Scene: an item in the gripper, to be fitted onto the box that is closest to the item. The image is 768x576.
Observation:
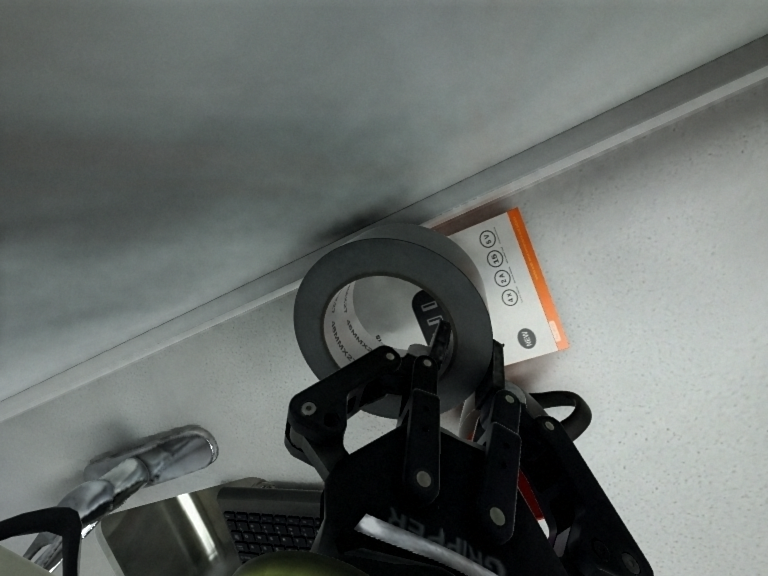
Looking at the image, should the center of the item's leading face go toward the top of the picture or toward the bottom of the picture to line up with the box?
Down
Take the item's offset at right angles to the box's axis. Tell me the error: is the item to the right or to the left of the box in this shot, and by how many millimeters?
To the left, 20.3 millimeters
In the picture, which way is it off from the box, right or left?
left
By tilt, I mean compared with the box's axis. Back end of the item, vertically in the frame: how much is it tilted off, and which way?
11°, down
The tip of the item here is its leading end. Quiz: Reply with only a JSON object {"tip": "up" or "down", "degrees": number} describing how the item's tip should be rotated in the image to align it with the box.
{"tip": "down", "degrees": 11}
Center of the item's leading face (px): (402, 304)
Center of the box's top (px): (433, 316)
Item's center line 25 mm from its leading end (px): (394, 319)
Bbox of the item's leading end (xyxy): [327, 223, 486, 371]
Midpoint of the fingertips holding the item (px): (465, 343)
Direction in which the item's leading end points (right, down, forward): [0.25, -0.35, 0.91]
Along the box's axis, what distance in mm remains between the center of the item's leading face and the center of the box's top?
Hard to tell from nearly end-on: probably 29 to 58 mm. A side view would settle it.
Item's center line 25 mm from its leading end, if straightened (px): (396, 312)
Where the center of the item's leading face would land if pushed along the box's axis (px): (411, 291)
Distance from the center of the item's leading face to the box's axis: 30.1 mm
